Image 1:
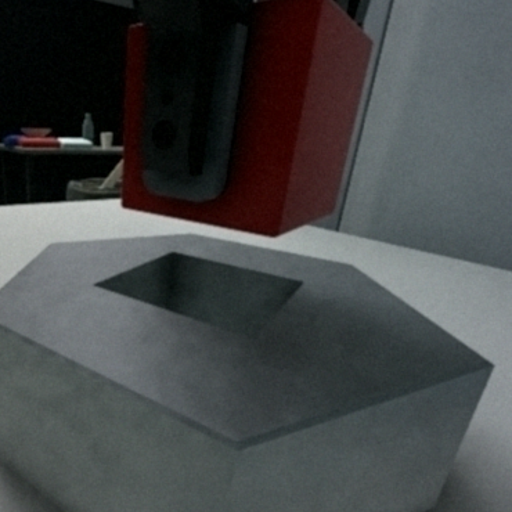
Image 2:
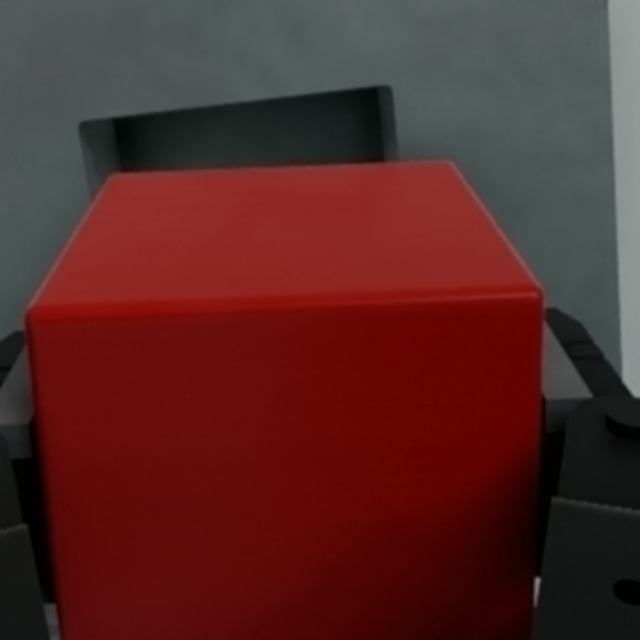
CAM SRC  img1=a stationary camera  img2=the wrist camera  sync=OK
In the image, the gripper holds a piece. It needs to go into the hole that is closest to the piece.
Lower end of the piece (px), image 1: [228, 211]
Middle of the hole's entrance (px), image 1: [202, 283]
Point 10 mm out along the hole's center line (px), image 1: [205, 255]
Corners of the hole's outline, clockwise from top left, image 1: [91, 285], [172, 251], [304, 281], [253, 338]
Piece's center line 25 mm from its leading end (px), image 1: [240, 128]
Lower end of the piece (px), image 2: [288, 324]
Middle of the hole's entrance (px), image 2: [254, 250]
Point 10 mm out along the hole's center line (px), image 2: [253, 271]
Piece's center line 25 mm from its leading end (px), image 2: [290, 406]
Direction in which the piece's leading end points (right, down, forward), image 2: [-0.04, -0.25, 0.97]
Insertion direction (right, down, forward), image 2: [-0.04, -0.25, 0.97]
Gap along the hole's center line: 24 mm
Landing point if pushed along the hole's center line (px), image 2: [286, 266]
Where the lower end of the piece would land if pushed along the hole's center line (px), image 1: [218, 282]

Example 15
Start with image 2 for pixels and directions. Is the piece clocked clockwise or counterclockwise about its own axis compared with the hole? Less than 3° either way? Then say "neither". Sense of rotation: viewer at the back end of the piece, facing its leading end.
Clockwise

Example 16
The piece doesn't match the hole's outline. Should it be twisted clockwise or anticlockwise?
anticlockwise

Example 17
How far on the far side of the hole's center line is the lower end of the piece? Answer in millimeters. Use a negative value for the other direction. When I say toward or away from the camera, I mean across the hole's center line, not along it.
+3

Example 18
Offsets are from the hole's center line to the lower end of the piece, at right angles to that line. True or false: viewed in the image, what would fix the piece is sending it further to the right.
False

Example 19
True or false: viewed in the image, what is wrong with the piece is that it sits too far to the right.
True
